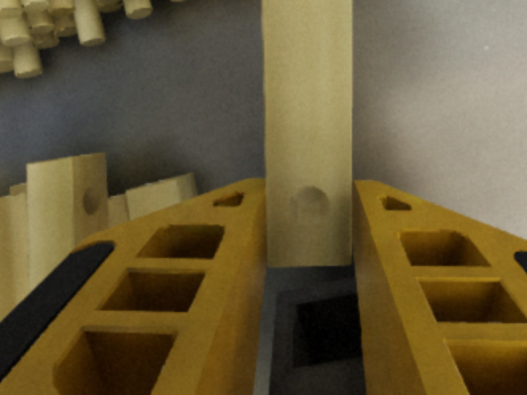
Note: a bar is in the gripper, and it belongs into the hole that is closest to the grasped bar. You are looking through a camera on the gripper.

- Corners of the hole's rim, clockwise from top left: (294, 305), (367, 291), (375, 353), (291, 368)
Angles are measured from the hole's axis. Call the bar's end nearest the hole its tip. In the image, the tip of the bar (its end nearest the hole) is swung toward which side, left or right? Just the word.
left
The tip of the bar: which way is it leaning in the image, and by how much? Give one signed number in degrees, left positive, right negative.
17°
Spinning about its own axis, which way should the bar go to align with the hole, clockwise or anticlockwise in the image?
It should go clockwise.
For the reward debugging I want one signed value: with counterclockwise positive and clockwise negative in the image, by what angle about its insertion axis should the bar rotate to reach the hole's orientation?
-4°
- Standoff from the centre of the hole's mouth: 21.7 mm
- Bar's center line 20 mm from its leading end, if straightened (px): (282, 173)
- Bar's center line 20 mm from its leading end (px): (307, 160)
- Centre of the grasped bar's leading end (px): (308, 246)
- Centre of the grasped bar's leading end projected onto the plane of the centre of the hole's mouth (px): (333, 316)
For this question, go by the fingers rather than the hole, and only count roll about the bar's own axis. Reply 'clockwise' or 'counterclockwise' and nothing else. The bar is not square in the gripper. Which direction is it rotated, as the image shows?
counterclockwise
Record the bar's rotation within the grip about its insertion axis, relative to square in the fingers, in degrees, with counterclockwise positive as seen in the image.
+2°
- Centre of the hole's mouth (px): (331, 327)
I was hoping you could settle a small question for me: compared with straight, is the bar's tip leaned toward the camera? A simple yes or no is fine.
Yes
